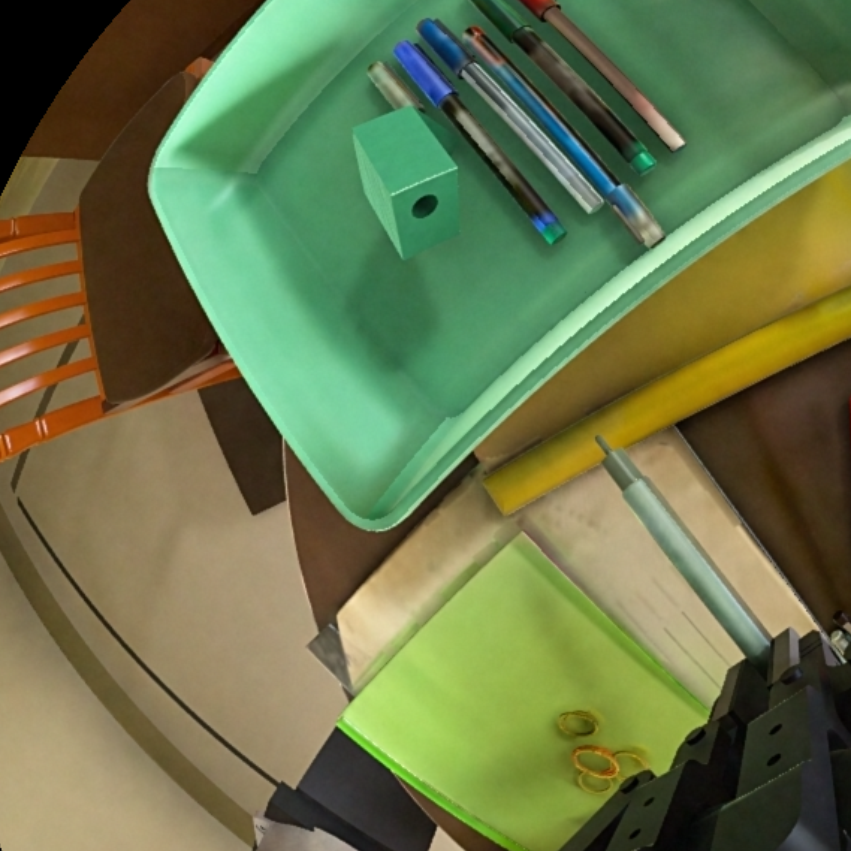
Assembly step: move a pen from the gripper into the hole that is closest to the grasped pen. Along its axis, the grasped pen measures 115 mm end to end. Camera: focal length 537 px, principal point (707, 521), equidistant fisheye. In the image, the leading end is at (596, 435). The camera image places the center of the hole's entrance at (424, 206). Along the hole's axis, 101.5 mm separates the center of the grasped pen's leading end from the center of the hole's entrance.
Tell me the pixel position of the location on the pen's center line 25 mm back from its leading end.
(648, 504)
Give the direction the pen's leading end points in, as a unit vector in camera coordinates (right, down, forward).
[-0.61, -0.79, 0.02]
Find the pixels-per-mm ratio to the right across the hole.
3.0
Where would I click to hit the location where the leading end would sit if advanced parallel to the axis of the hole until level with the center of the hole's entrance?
(441, 212)
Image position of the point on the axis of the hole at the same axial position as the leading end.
(582, 438)
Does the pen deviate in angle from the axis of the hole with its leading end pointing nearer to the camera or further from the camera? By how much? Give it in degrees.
3° further
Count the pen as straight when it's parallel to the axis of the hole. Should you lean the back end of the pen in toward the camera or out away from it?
away
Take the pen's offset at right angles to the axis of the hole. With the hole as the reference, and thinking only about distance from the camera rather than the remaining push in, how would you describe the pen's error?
Further from the camera than the target
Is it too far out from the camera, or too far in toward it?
Too far out from the camera, 7.9 mm.
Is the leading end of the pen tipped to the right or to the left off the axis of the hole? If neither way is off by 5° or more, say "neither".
neither
